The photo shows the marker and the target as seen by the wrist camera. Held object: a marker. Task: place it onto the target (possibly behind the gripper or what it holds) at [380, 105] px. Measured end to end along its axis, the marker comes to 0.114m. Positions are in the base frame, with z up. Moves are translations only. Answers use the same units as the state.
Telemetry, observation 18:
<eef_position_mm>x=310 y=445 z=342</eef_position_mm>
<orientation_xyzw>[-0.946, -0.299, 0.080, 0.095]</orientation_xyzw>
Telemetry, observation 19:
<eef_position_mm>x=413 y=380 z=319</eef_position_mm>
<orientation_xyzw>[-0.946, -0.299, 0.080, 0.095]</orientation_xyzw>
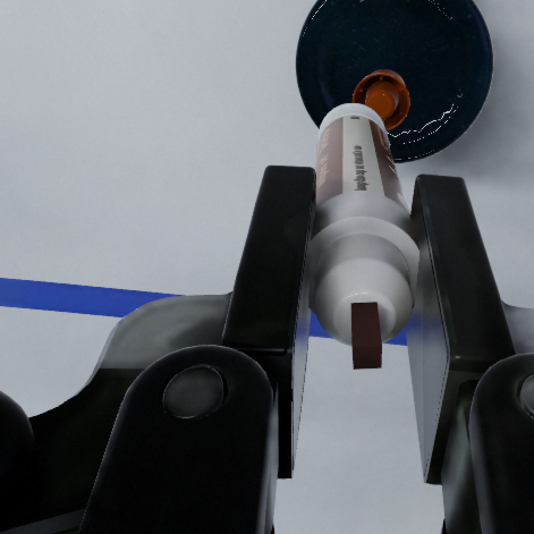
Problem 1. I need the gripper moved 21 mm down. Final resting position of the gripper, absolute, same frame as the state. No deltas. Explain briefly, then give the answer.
Now at x=413 y=380 z=319
Move by x=0 y=0 z=-21
x: 413 + 0 = 413
y: 380 + 0 = 380
z: 319 - 21 = 298
Final answer: x=413 y=380 z=298
